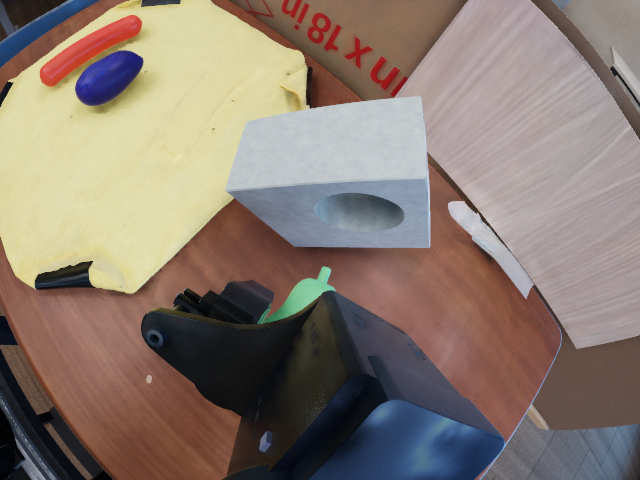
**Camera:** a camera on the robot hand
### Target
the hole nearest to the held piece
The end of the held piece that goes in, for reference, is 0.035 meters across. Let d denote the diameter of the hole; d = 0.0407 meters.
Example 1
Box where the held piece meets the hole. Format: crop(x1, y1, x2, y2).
crop(260, 140, 520, 400)
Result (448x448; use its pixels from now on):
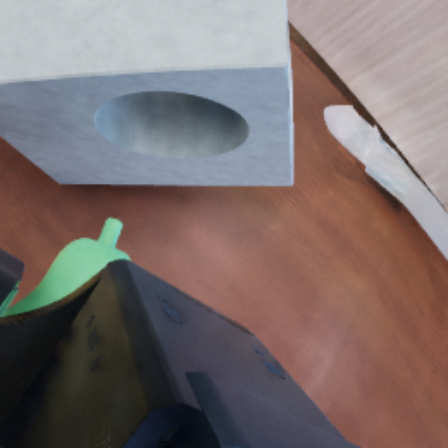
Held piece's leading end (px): (115, 219)
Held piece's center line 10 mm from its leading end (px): (101, 256)

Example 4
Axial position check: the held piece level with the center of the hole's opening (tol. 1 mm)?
No
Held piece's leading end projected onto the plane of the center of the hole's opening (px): (126, 131)

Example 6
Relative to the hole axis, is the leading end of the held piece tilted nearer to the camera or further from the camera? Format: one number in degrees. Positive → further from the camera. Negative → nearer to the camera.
-6

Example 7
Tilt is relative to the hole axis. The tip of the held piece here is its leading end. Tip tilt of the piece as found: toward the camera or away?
As found, the tip is tilted 6° toward the camera.

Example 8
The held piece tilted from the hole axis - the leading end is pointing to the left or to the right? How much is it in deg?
14° right

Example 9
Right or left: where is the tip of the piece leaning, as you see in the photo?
right

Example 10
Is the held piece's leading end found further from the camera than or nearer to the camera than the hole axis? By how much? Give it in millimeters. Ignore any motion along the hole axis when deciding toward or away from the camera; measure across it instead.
4.4 mm further

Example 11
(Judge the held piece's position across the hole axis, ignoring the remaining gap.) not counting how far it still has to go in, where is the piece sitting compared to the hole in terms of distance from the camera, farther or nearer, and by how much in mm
farther, 4.4 mm
